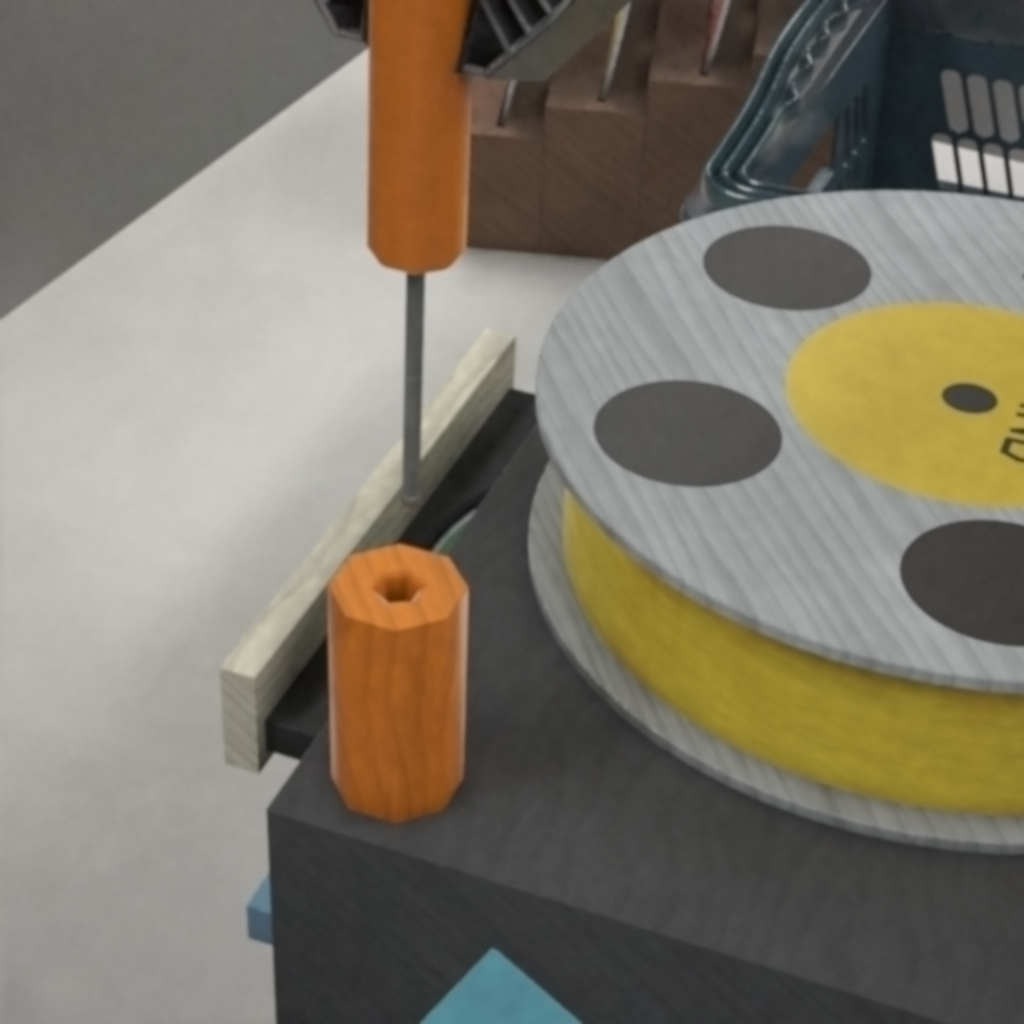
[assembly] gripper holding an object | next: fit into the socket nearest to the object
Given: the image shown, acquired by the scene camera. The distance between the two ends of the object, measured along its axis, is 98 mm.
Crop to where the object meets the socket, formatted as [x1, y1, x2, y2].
[240, 320, 560, 640]
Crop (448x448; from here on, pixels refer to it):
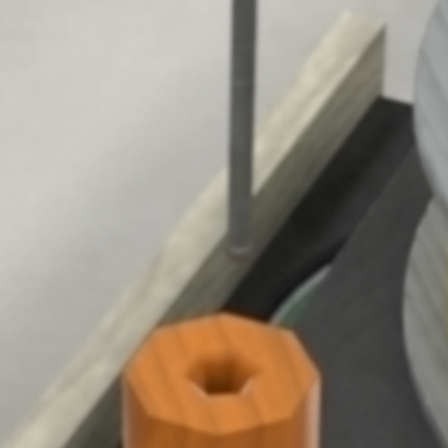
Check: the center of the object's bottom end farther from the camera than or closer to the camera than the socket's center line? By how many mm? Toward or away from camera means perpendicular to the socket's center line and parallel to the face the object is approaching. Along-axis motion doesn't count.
2.9 mm farther
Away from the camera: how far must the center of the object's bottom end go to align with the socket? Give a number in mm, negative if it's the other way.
-2.9
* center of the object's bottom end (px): (238, 260)
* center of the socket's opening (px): (221, 371)
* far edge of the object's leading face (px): (238, 251)
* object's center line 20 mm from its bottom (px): (241, 120)
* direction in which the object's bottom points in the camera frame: [-0.05, 0.81, 0.59]
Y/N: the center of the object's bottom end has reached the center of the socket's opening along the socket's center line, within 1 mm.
no
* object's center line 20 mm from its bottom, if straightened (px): (239, 120)
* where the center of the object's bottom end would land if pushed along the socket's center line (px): (237, 357)
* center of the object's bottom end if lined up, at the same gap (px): (221, 275)
